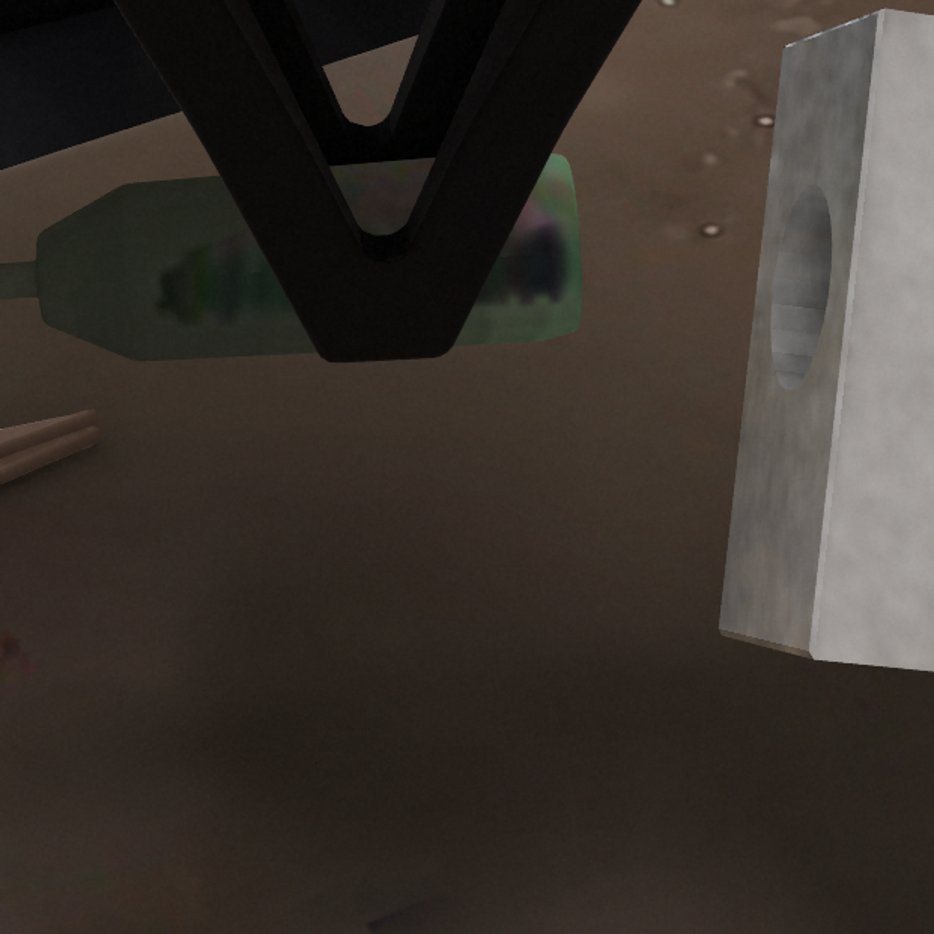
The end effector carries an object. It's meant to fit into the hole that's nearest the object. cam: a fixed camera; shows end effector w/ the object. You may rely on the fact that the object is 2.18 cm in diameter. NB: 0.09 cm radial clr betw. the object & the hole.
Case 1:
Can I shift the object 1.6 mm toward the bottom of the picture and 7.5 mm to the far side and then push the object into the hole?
Not yet. That move goes the wrong way. Swing the object's back end 11.2° toward the top of the picture and 5.9° to the near side, pivoting on its leading end. Move the object 1.6 mm toward the bottom of the picture and 7.5 mm to the near side. Then push it straight in.
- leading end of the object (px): [572, 243]
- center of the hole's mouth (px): [800, 287]
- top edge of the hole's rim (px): [813, 183]
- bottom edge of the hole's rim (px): [787, 390]
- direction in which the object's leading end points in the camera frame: [0.99, -0.06, 0.16]
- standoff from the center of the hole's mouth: 25.4 mm
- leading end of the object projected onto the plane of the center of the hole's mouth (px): [784, 270]
